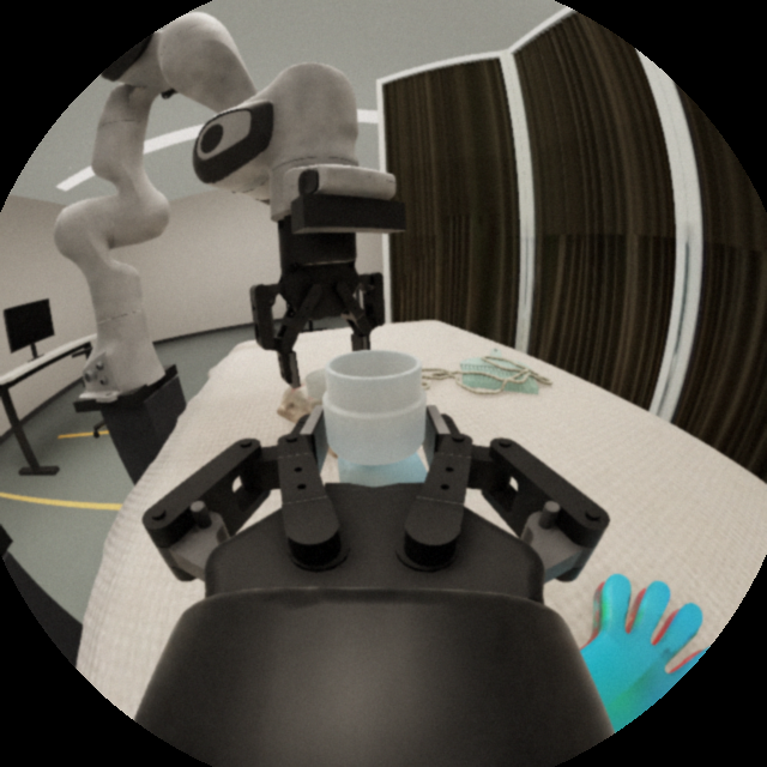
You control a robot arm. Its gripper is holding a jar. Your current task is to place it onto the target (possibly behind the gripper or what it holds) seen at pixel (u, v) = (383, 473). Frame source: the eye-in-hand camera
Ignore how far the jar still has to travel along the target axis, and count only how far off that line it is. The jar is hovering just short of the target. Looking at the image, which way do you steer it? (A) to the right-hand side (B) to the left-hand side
A
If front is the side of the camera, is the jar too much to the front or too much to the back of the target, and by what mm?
Too much to the front, 3.2 mm.
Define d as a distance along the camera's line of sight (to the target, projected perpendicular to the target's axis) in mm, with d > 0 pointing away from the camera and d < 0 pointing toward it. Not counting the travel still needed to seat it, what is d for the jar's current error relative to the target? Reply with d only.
-3.2
